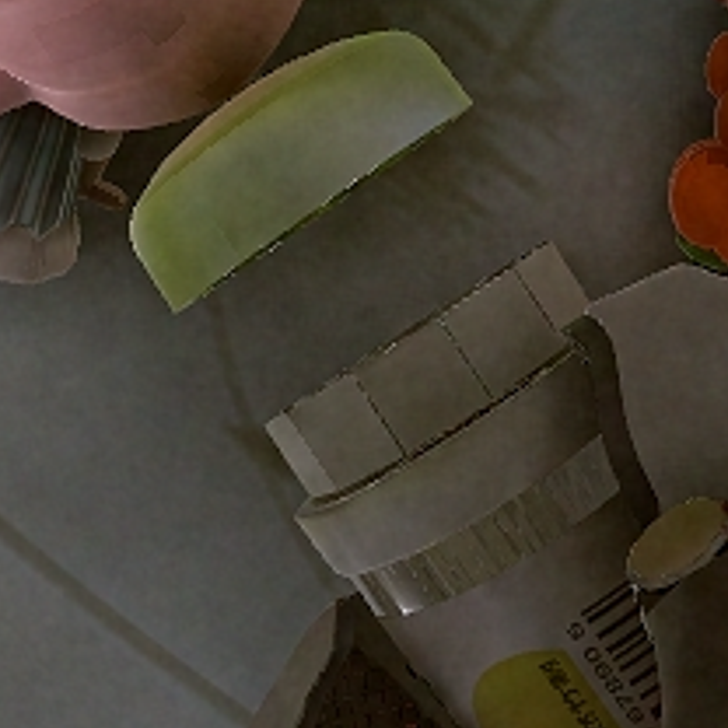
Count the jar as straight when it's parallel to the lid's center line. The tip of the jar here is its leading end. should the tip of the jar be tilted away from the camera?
no

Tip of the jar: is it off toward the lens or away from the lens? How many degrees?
Away from the lens, 5°

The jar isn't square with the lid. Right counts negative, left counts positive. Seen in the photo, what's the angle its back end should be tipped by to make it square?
-2°

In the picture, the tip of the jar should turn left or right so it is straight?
left

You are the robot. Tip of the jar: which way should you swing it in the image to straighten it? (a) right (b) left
b
